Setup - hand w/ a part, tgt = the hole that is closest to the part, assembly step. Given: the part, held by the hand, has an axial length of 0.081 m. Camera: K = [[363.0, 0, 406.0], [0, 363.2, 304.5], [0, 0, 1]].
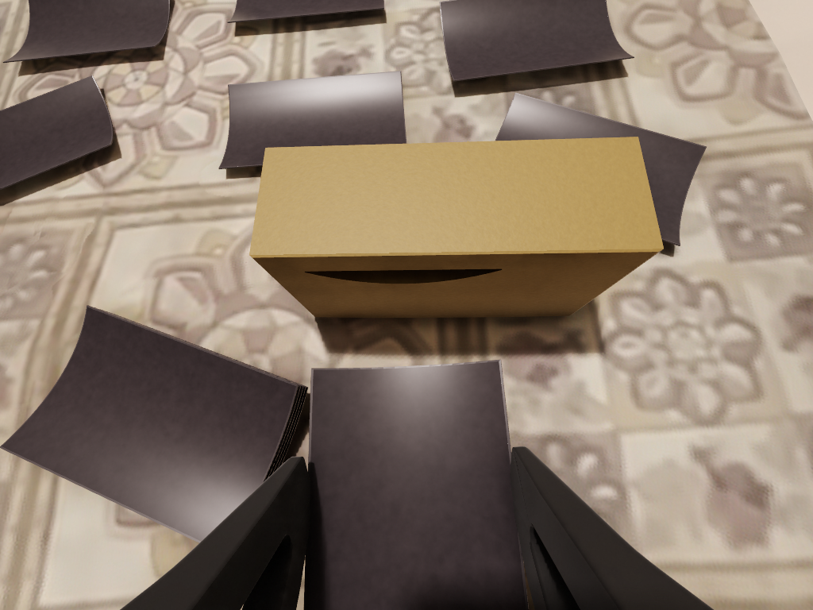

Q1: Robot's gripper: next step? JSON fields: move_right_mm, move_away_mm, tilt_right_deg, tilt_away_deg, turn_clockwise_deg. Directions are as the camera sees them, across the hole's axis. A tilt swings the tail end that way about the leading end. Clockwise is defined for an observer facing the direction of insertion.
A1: {"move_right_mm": -1.0, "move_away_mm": -1.6, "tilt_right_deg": -3, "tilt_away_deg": -2, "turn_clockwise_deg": 0}
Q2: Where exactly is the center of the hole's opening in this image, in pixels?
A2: (403, 277)
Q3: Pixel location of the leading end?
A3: (405, 365)
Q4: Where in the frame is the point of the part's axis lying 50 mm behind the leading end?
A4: (414, 589)
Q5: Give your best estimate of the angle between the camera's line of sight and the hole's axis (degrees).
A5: 68°
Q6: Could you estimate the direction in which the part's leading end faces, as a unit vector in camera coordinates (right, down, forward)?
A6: [-0.04, -0.96, 0.27]
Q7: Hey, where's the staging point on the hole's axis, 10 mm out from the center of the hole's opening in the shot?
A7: (402, 311)
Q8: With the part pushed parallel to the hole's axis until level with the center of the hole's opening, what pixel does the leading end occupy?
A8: (406, 279)
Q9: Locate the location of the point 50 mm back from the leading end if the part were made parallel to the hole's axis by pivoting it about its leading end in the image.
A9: (404, 592)
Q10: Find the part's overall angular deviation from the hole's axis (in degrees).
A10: 3°
